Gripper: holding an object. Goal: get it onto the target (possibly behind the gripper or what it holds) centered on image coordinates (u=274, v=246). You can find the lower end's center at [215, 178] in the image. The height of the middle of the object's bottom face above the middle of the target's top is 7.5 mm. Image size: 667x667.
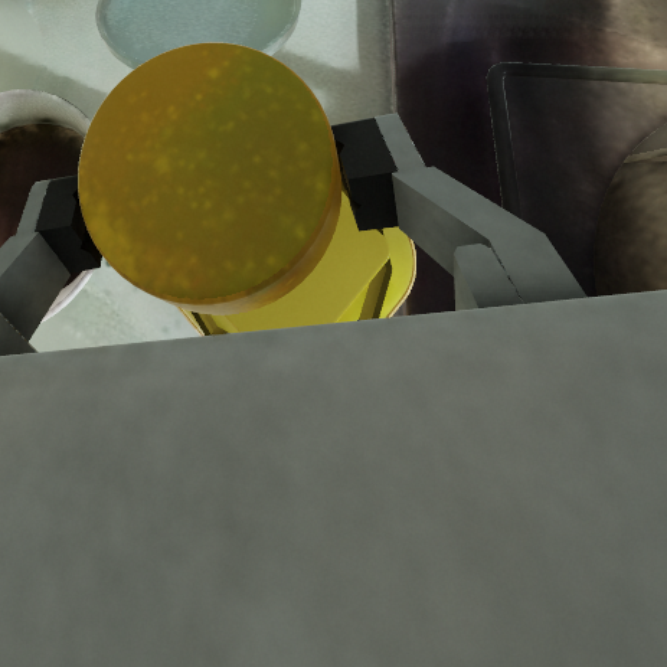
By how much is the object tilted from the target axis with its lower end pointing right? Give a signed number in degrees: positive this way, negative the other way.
+7.0
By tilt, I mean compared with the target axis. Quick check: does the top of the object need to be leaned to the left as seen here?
No.
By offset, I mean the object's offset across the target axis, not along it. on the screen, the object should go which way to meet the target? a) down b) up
a
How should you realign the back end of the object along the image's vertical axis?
Tilt it down
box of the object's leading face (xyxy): [107, 74, 341, 315]
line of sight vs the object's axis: 21.4°
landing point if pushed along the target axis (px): [218, 182]
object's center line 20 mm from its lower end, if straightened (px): [206, 166]
